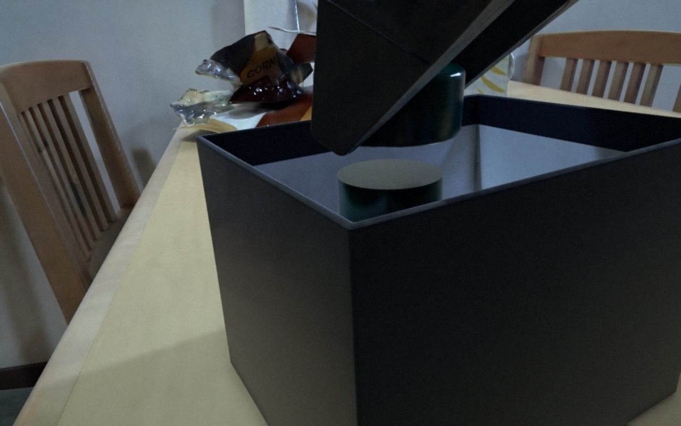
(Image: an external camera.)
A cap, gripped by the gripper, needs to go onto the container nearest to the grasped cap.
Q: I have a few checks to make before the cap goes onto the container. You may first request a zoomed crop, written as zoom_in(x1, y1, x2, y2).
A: zoom_in(290, 30, 500, 240)
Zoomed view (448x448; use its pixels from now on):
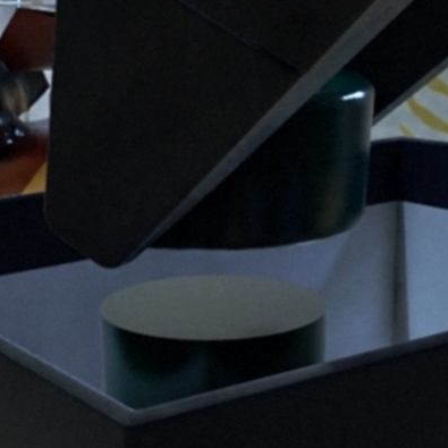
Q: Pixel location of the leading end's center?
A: x=207, y=217
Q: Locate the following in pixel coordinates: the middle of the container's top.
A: x=212, y=304
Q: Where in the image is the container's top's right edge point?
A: x=328, y=302
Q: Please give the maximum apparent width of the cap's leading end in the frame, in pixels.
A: 308 px
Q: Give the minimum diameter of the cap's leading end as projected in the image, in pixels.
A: 61 px
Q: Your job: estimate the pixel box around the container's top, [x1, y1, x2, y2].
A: [98, 275, 327, 339]
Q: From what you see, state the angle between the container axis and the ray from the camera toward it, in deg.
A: 74°
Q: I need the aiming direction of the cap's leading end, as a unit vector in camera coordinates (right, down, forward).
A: [0.02, 0.94, 0.35]
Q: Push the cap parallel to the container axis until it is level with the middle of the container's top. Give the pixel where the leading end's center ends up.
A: x=208, y=311
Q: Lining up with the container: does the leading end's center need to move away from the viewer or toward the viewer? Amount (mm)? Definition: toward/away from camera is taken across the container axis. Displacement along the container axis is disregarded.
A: away, 3.6 mm
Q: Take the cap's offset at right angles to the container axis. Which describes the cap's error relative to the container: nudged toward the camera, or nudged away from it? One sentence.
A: It's nudged toward the camera.
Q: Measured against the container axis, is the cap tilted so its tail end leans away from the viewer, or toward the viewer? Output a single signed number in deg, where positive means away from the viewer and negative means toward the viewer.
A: 1
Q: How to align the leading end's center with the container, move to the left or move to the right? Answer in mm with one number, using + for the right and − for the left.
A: 0.5
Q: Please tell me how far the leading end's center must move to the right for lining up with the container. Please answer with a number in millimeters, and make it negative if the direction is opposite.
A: 0.5
